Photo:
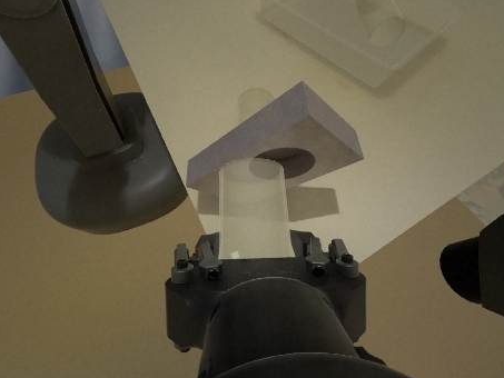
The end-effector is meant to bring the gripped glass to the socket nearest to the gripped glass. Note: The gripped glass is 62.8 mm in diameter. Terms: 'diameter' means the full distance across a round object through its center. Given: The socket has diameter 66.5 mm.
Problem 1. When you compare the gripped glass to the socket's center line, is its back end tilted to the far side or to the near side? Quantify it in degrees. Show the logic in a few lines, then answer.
If it were straight, the gripped glass would be seen about 62° from end-on
It's seen about 67° from end-on
Its back end leans 67 - 62 = 5° to the far side, so its leading end points to the near side
Answer: 5° to the far side
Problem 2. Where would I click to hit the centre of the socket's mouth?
(281,165)
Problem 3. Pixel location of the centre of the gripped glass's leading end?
(251,172)
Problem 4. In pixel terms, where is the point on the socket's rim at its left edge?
(249,168)
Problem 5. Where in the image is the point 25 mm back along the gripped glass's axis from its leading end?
(252,196)
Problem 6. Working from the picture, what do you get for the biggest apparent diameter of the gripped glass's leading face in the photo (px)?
64
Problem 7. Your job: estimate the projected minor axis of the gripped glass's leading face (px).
25
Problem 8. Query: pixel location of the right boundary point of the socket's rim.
(315,162)
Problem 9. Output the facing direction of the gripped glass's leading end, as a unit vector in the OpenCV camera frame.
[-0.04, -0.92, 0.39]
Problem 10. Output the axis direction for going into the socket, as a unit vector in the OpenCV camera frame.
[-0.04, -0.89, 0.46]
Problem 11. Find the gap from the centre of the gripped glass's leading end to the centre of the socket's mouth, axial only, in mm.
6.9
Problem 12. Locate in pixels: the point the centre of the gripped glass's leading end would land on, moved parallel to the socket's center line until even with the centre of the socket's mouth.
(251,165)
